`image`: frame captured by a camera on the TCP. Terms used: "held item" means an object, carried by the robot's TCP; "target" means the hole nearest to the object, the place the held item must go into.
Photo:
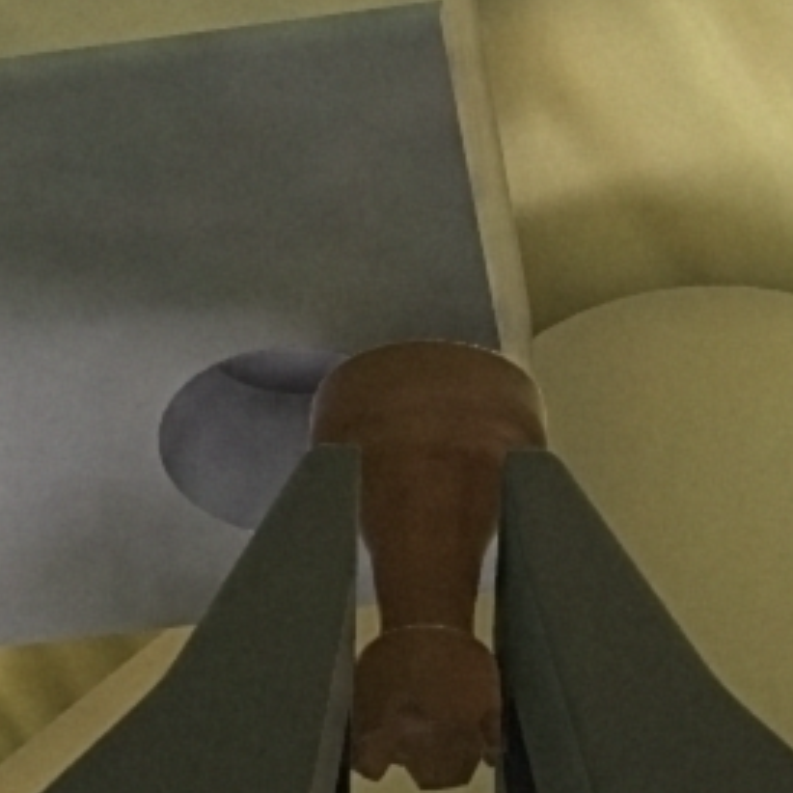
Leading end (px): [428, 406]
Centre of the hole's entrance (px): [294, 445]
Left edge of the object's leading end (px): [311, 404]
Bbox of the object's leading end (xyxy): [311, 336, 544, 471]
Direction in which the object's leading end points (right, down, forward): [0.00, -0.72, 0.69]
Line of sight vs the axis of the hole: 46.9°
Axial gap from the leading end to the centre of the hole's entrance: 8.0 mm
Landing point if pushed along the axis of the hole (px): [426, 322]
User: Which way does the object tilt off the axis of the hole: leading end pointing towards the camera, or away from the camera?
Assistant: Towards
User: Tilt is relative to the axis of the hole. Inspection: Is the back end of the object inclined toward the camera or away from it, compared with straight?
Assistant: The back end is inclined 9.2° away from the camera.
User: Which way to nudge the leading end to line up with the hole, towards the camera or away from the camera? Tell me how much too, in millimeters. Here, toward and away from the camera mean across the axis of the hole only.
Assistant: 12.3 mm away
